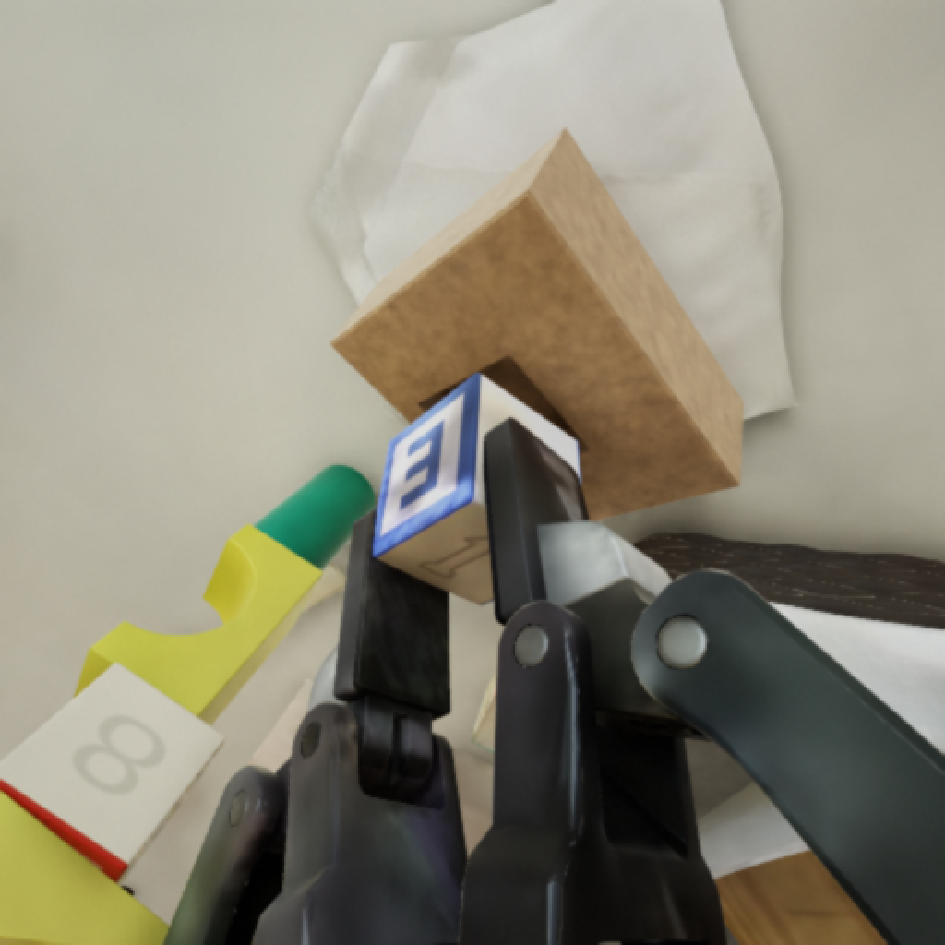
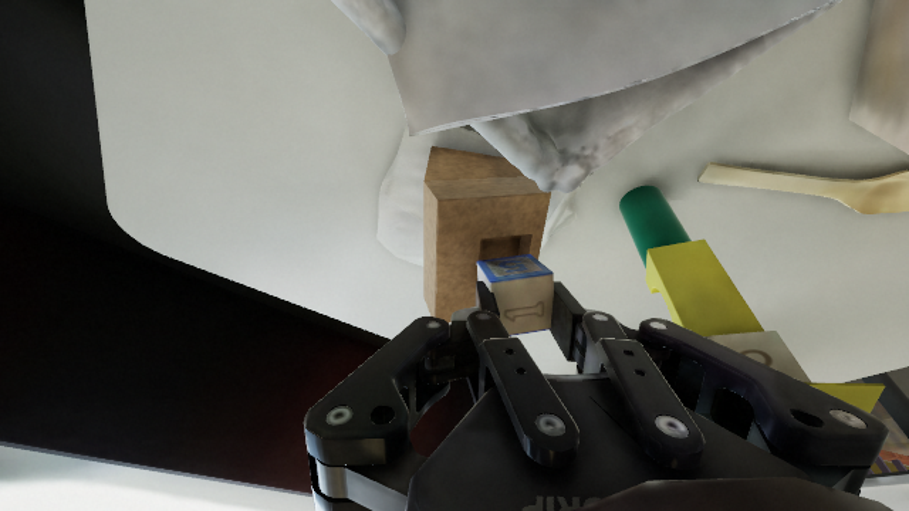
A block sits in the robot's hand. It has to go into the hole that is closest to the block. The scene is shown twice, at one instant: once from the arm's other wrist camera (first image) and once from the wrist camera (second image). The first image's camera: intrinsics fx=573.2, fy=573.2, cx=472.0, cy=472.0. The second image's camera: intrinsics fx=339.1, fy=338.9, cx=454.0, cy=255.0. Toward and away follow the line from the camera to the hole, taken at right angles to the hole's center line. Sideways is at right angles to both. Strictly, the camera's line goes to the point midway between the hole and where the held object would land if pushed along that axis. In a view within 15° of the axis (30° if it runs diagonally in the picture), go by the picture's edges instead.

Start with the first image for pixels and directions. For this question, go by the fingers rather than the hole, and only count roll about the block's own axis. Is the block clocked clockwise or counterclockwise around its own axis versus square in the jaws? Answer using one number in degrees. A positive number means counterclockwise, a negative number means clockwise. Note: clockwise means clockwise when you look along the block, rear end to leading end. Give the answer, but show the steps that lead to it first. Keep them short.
Across its leading end, its midline runs from (429, 407) to (529, 469)
Square in the fingers, that would run from (434, 404) to (524, 472)
So it's rolled about 6° counterclockwise
So: 6

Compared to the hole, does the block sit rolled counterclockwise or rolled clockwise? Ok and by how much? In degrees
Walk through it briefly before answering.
Across its leading end, its midline runs from (429, 407) to (529, 469)
Matched to the hole, that would run from (433, 404) to (525, 472)
So it's rolled about 5° counterclockwise
So: 5 degrees counterclockwise

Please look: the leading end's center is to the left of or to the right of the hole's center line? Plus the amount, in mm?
2.7 mm left

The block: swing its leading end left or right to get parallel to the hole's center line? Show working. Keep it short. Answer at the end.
Leading end at (482, 440)
20 mm back along its center line: (478, 517)
If it were straight, that would be at (451, 509)
The difference has a component of 27.5 px right
At about 5.0 px/mm, that's 27.5 / 5.0 = 5.5 mm
Its rear end leans asin(5.5 / 20) = 16° that way, so its leading end points left
So: right

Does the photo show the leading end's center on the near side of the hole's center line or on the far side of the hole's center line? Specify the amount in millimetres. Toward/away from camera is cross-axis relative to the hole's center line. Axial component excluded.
6.9 mm to the near side
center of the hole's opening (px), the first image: (501, 426)
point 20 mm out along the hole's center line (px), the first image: (475, 487)
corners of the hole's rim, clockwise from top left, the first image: (417, 404), (509, 354), (590, 450), (495, 482)
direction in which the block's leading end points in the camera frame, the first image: [0.05, -0.80, 0.60]
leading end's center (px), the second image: (505, 282)
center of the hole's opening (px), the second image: (503, 260)
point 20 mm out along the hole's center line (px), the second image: (519, 279)
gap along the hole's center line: 12.6 mm
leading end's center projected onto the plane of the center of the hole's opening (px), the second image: (495, 270)
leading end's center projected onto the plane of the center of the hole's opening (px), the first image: (499, 403)

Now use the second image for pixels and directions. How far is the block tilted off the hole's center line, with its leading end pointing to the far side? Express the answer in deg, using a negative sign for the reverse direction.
16

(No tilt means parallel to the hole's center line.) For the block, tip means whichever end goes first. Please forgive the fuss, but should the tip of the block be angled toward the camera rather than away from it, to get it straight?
Yes
